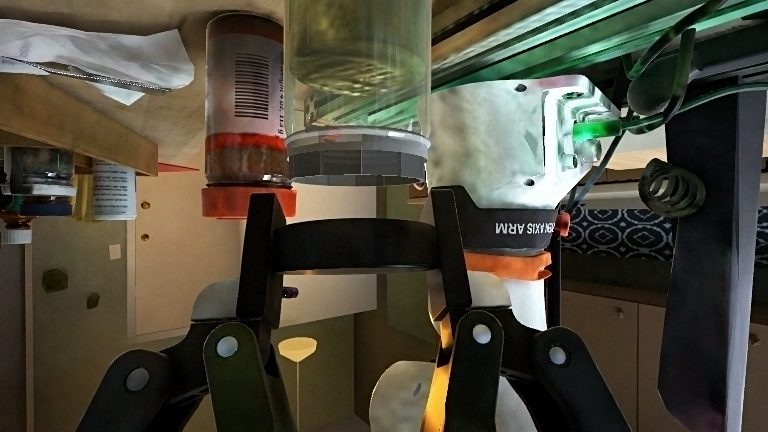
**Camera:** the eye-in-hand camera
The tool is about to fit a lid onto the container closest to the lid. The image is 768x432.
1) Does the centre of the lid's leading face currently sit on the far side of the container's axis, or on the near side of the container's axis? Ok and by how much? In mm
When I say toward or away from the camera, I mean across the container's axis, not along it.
Unclear from this view: somewhere between 12.0 mm to the near side and 4.0 mm to the far side. I'd look again from closer, or from another side.
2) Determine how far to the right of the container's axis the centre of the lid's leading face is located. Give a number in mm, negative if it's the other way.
-0.5
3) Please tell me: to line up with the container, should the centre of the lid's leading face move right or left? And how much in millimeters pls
Right, 0.5 mm
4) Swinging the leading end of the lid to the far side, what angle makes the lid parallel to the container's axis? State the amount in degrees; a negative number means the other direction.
-11.0
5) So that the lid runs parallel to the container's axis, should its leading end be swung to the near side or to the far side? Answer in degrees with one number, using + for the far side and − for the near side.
-11.0
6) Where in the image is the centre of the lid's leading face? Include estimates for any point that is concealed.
(356, 232)
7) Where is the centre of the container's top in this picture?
(357, 181)
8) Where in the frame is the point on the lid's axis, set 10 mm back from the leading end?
(356, 263)
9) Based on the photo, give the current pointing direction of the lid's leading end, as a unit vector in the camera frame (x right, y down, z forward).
[-0.03, -0.98, 0.18]
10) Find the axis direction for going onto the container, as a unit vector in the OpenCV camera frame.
[0.00, -1.00, -0.01]
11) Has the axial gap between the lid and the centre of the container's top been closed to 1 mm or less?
No
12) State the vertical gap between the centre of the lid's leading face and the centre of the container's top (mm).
16.4 mm
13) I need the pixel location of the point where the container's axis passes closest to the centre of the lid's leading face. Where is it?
(357, 231)
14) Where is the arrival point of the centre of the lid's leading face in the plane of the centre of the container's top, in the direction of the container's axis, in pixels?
(356, 180)
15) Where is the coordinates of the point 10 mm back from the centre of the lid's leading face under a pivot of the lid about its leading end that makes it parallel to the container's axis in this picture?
(356, 263)
